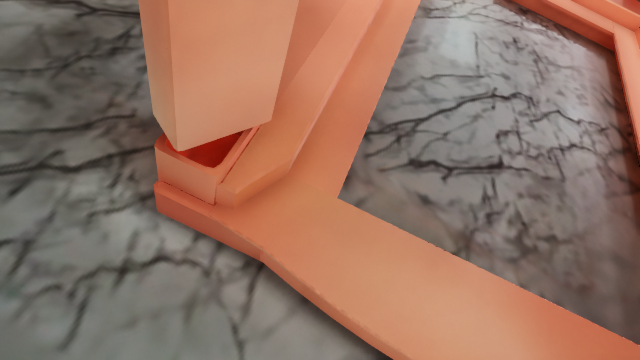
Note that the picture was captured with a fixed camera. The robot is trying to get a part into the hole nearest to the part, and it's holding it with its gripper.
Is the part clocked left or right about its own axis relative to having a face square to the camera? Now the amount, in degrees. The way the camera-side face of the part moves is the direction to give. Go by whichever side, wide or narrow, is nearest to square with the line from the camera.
right, 30 degrees

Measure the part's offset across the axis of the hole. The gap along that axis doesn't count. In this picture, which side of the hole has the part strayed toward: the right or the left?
It has strayed toward the left.

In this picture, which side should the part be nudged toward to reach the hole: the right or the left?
It should be nudged toward the right.

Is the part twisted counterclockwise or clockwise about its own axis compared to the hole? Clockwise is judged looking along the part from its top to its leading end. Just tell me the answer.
clockwise

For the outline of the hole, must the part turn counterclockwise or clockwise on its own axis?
counterclockwise

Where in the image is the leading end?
x=214, y=115

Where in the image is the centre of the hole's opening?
x=215, y=123

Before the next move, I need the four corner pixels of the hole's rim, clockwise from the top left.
x=216, y=81, x=263, y=104, x=215, y=172, x=159, y=145

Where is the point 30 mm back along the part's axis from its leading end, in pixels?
x=218, y=43

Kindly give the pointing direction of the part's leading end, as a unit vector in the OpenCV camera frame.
[-0.26, 0.54, 0.80]

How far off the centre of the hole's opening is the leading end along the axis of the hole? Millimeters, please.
4.0 mm

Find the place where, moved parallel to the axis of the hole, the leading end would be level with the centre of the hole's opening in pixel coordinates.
x=213, y=122
